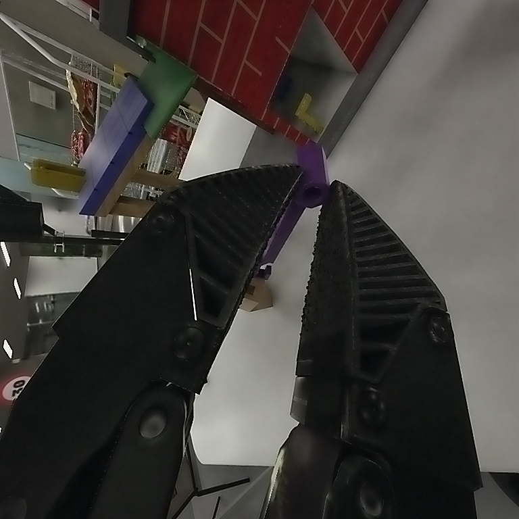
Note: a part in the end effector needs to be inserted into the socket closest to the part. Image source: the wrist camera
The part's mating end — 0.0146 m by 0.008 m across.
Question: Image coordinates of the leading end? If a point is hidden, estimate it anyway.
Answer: [259, 274]
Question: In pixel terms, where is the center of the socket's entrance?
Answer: [246, 288]
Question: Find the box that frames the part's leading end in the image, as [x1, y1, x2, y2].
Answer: [250, 269, 268, 280]
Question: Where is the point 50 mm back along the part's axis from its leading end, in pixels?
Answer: [275, 243]
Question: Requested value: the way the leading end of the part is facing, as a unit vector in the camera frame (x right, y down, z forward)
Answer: [-0.20, 0.46, 0.86]
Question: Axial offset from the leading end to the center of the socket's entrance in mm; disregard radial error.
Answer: Hard to tell from this far: about 18 to 39 mm. A closer look would help.
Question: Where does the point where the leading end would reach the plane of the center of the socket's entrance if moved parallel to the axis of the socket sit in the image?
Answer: [251, 286]
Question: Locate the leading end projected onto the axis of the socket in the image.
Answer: [253, 277]
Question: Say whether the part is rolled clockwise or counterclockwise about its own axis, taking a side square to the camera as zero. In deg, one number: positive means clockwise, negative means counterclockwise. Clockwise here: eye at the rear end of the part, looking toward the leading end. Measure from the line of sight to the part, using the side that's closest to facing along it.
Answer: -20.7
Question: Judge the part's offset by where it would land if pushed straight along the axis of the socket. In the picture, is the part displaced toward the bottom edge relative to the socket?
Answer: No
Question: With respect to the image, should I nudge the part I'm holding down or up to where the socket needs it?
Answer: down
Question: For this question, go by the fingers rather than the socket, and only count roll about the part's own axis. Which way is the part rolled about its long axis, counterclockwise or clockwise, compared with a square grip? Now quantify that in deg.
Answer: Counterclockwise, 13.4 deg
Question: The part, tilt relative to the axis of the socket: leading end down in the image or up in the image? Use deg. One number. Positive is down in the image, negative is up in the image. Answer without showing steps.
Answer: 4.3
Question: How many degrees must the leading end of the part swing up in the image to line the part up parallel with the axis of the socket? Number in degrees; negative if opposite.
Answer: 4.3
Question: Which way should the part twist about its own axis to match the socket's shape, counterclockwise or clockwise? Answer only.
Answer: Clockwise
